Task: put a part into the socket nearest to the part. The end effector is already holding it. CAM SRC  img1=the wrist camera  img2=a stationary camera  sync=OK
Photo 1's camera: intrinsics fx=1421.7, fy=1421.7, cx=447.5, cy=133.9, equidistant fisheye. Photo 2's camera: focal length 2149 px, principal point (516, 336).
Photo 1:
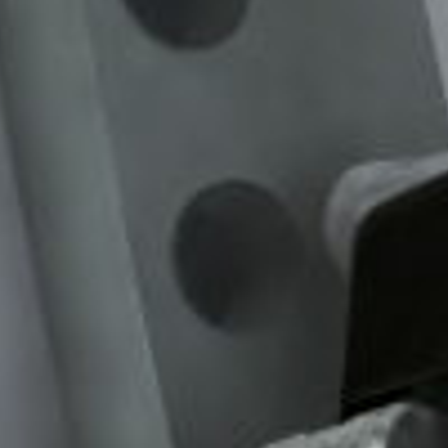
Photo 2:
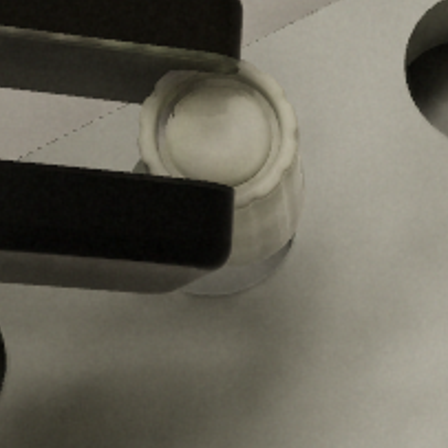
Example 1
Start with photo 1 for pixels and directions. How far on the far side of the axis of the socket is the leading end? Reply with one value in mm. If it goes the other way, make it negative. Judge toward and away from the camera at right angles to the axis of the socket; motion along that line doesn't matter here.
4.5

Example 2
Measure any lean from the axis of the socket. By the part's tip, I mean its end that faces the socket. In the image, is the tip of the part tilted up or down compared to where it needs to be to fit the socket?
up

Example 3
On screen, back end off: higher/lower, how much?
Lower, 5°
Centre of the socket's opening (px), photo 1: (240, 256)
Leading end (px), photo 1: (374, 229)
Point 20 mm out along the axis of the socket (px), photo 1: (335, 232)
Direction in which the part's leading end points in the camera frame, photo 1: [-0.68, 0.11, 0.73]
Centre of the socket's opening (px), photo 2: (210, 210)
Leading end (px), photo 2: (231, 194)
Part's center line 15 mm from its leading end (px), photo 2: (224, 163)
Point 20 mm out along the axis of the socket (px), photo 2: (212, 155)
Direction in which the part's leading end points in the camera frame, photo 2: [-0.09, 0.12, 0.99]
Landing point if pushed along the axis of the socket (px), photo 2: (227, 248)
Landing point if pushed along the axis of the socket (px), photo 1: (273, 254)
